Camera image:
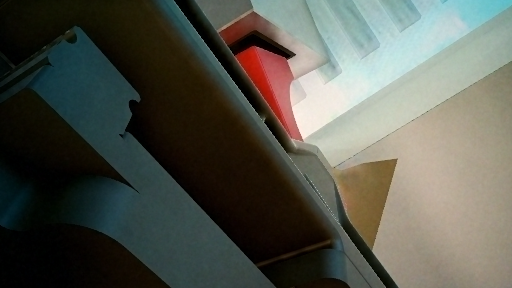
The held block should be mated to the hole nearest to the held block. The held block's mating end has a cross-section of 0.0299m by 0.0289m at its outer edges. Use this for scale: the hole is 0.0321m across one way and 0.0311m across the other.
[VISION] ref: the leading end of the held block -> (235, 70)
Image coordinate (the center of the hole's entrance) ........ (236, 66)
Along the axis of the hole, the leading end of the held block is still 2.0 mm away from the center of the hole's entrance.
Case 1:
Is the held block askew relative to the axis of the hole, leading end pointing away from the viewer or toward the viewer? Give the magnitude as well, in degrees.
5.6 degrees toward

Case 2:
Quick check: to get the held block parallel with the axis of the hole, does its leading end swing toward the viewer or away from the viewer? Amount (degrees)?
5.6 degrees away

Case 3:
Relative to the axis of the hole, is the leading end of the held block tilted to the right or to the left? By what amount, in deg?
1.8 degrees left

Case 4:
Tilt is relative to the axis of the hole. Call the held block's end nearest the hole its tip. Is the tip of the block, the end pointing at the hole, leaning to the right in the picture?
No

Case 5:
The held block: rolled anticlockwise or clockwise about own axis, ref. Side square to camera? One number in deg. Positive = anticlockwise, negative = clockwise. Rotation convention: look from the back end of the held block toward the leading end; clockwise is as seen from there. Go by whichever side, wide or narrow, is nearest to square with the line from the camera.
22.5

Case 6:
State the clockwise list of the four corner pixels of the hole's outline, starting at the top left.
(176, 78), (252, 33), (291, 55), (223, 93)

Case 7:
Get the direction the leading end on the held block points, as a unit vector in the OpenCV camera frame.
[-0.36, -0.92, 0.14]

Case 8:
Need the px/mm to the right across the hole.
2.8

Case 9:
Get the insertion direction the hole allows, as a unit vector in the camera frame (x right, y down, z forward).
[-0.32, -0.92, 0.24]

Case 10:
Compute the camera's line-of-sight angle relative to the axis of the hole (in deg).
66.9

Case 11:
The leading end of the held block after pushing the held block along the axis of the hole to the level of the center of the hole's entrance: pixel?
(233, 65)

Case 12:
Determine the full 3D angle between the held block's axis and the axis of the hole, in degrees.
5.9
